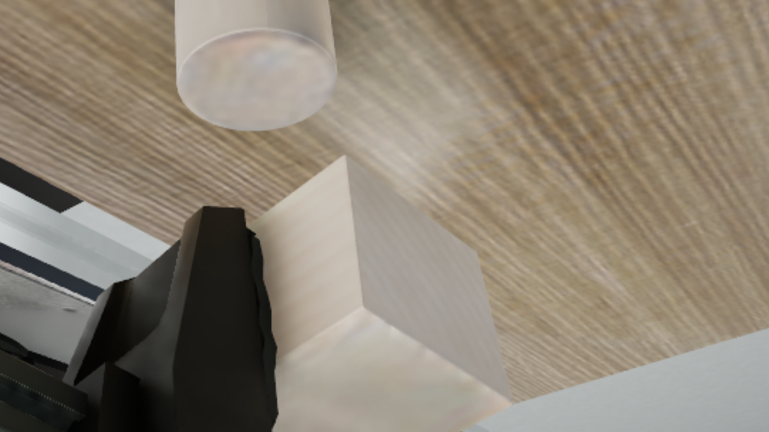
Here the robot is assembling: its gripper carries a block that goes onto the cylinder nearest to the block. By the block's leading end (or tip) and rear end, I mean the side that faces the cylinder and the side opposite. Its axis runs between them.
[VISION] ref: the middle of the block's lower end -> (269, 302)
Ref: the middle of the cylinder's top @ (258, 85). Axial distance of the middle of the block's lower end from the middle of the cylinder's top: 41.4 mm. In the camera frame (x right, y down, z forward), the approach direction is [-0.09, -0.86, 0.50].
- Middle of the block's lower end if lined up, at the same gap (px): (273, 291)
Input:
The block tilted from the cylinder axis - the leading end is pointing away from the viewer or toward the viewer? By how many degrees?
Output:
Away, 14.9 degrees
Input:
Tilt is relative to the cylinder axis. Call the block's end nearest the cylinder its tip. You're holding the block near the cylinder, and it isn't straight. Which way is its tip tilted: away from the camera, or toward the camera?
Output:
away
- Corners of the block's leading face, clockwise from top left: (77, 349), (349, 148), (478, 251), (210, 418)
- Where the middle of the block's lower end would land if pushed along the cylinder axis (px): (255, 98)
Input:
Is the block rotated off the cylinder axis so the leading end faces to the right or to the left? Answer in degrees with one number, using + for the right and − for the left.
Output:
+3.0
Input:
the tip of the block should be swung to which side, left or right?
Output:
left
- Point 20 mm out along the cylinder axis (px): (265, 178)
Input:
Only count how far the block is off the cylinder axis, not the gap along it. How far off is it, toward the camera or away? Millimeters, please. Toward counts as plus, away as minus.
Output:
-4 mm
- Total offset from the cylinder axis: 4 mm
